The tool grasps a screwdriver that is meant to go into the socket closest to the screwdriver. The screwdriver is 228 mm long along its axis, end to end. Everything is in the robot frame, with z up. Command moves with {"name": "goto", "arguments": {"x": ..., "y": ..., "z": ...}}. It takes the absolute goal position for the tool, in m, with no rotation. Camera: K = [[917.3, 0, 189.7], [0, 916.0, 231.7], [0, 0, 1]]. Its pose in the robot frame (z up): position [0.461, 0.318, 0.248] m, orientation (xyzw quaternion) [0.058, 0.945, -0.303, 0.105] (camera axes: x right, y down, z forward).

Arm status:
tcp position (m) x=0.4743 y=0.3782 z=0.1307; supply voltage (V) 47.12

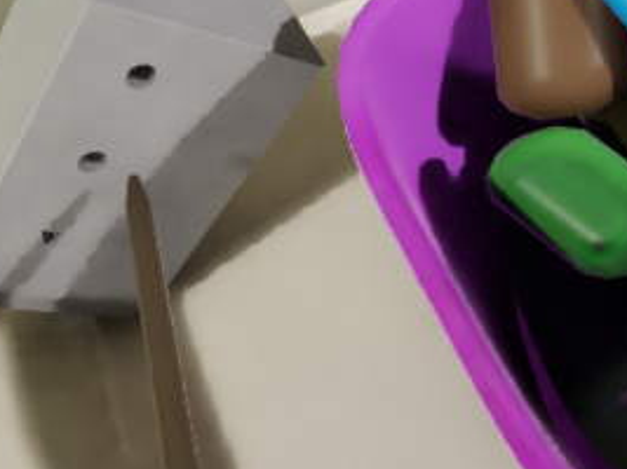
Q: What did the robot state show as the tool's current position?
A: x=0.4743 y=0.3782 z=0.1307
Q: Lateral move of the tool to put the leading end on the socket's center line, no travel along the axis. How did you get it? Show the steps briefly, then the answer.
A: Now at x=0.4743 y=0.3782 z=0.1307
Move by x=0.0068 y=0.0018 z=-0.0024
x: 0.4743 + 0.0068 = 0.4811
y: 0.3782 + 0.0018 = 0.3800
z: 0.1307 - 0.0024 = 0.1283
=> {"name": "goto", "arguments": {"x": 0.4811, "y": 0.3800, "z": 0.1283}}
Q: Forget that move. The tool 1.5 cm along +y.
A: {"name": "goto", "arguments": {"x": 0.4743, "y": 0.3932, "z": 0.1307}}
